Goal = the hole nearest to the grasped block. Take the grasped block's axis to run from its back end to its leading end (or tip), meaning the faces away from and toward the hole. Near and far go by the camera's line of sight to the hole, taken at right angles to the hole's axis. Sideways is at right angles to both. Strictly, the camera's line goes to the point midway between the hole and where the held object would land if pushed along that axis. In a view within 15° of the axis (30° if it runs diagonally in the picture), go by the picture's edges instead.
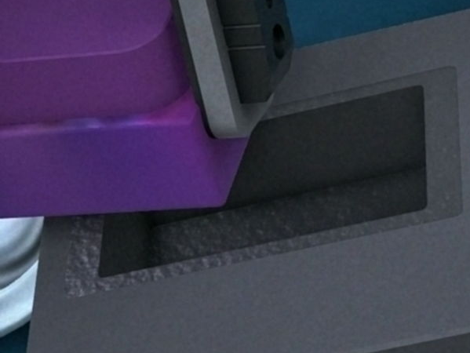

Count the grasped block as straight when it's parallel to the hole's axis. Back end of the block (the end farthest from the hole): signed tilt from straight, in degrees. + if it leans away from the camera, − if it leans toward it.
4°

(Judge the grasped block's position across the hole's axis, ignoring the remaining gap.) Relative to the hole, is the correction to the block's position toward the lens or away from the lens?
Toward the lens

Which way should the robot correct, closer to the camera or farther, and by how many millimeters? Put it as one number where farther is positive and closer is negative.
-18 mm

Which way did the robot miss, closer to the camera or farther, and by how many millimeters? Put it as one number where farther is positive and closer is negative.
+18 mm

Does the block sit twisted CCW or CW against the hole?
It sits twisted 11° CW.

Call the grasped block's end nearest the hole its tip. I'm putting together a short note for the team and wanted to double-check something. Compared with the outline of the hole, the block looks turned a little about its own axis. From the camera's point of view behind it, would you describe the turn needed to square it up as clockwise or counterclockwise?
Counterclockwise

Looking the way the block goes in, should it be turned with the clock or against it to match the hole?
Against it

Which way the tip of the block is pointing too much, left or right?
It points too much to the left.

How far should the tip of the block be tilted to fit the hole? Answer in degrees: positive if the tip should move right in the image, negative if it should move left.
+3°

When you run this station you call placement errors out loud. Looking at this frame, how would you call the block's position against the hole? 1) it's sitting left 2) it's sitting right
1

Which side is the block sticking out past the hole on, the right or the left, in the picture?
left
